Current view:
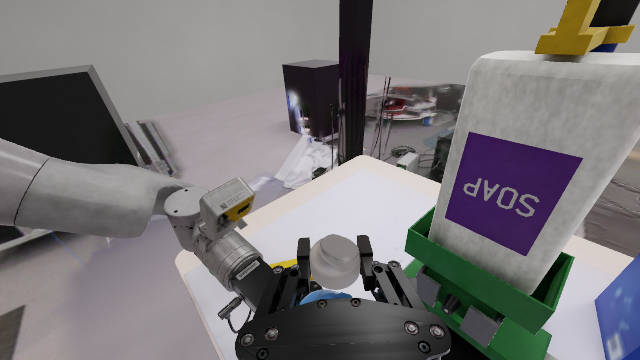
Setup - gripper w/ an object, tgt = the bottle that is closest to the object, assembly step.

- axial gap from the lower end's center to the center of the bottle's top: 30 mm
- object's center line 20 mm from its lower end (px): (334, 247)
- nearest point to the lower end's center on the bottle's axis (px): (342, 277)
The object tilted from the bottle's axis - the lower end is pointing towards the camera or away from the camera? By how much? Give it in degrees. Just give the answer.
away, 1°
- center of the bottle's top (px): (343, 303)
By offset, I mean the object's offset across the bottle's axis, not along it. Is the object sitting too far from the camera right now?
Yes
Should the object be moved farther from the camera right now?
No
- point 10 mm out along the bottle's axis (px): (342, 295)
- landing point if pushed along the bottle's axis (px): (336, 293)
